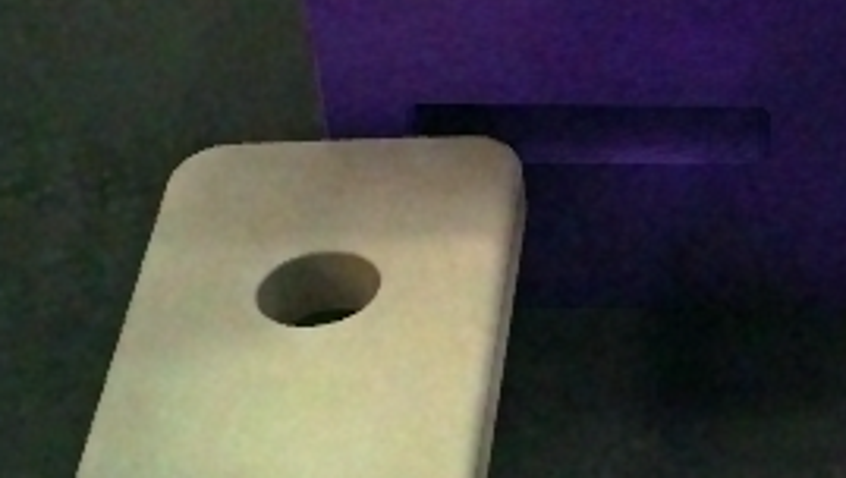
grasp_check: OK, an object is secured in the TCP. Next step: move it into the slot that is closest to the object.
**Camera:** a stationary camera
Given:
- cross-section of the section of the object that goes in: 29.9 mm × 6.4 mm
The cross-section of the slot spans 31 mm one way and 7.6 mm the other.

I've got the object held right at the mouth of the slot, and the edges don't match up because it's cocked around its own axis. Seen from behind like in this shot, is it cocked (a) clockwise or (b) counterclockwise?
b
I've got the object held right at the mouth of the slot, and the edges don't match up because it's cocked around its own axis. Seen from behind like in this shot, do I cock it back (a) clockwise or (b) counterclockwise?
a
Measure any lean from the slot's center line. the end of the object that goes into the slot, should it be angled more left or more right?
left
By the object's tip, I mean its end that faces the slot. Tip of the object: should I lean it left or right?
Left.
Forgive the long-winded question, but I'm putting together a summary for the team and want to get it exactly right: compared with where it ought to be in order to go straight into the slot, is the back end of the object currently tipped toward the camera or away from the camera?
Toward
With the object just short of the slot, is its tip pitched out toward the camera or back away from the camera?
Back away from the camera
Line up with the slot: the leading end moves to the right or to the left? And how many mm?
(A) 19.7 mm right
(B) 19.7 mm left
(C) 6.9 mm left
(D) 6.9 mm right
A
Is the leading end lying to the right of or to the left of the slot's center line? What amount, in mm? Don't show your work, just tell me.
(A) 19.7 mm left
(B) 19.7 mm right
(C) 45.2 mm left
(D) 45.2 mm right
A
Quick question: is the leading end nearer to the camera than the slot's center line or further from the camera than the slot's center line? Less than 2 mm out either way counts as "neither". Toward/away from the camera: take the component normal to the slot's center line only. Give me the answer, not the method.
Further
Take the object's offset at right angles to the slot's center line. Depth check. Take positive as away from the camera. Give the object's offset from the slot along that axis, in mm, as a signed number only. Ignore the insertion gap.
+5.5
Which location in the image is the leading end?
(352, 163)
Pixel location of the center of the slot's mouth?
(589, 134)
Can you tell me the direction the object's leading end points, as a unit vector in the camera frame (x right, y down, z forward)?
[-0.03, -0.52, 0.85]
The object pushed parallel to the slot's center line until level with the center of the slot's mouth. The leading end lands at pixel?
(354, 153)
